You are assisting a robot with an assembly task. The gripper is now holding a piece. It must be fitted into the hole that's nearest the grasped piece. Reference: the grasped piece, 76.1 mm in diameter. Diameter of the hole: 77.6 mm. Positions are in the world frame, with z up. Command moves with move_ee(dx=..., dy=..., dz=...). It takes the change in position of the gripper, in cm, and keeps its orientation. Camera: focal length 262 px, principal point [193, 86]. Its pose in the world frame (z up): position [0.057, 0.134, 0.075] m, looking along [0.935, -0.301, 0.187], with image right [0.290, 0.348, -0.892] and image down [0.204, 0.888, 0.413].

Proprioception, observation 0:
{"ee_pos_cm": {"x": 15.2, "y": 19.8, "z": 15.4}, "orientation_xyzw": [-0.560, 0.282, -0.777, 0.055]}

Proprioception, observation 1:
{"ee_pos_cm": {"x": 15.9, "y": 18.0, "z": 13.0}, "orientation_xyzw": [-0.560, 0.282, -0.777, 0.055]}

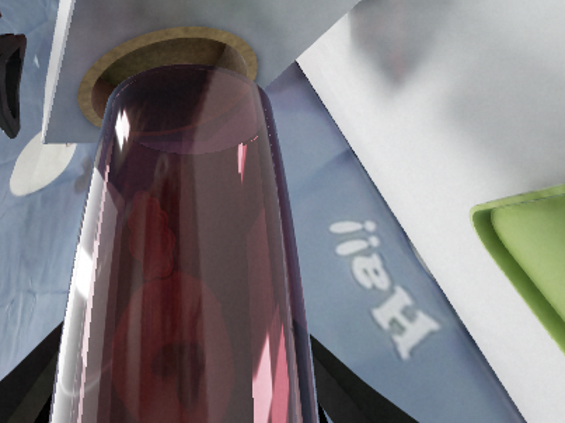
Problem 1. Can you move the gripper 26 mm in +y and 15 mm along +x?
move_ee(dx=1.5, dy=2.6, dz=0.0)
